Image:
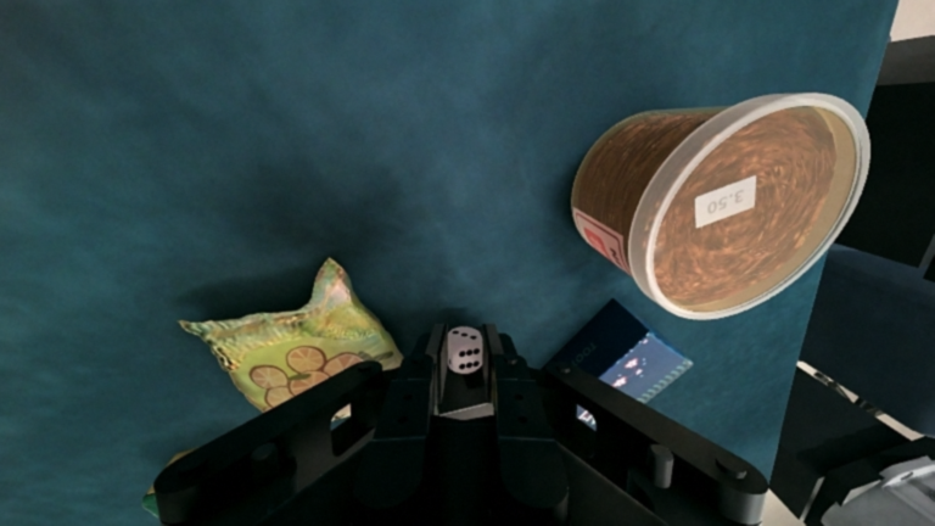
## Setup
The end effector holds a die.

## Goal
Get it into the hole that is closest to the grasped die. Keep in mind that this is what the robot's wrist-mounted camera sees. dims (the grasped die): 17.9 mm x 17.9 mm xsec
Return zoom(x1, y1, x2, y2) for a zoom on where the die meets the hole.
zoom(390, 320, 520, 450)
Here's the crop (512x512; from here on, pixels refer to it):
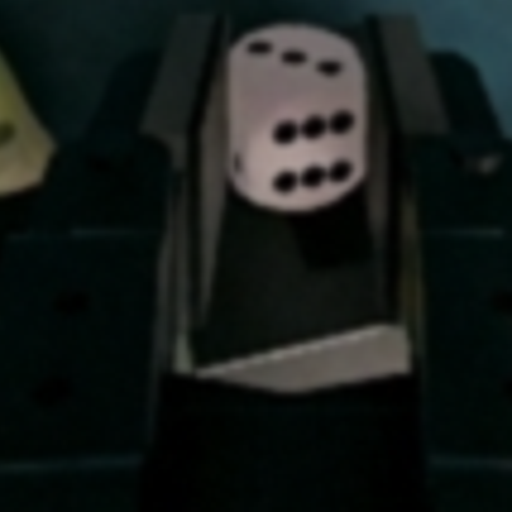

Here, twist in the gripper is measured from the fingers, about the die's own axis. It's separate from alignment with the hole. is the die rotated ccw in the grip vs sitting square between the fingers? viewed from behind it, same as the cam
yes

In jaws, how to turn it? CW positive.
+18°

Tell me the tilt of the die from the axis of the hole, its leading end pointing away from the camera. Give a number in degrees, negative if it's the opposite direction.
-9

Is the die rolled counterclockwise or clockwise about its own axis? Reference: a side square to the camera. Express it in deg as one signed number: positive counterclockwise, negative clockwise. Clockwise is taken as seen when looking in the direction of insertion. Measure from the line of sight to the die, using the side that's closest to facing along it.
17

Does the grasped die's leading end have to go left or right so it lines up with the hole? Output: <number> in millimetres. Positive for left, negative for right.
-9

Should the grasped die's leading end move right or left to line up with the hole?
Right

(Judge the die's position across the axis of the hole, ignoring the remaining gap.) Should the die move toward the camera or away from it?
toward

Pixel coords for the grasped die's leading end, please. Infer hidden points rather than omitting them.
(292, 169)

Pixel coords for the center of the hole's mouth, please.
(354, 204)

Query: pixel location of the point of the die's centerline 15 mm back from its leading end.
(293, 75)

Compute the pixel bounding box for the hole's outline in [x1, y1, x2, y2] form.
[271, 143, 442, 274]

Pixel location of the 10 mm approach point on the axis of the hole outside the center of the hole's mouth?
(355, 150)

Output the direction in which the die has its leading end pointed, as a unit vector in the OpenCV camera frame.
[-0.01, 0.95, 0.30]

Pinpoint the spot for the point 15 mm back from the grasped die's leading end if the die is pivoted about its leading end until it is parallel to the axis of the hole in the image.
(293, 86)

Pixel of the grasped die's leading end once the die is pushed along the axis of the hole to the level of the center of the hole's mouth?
(292, 185)

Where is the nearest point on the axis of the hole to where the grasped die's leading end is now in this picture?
(354, 189)
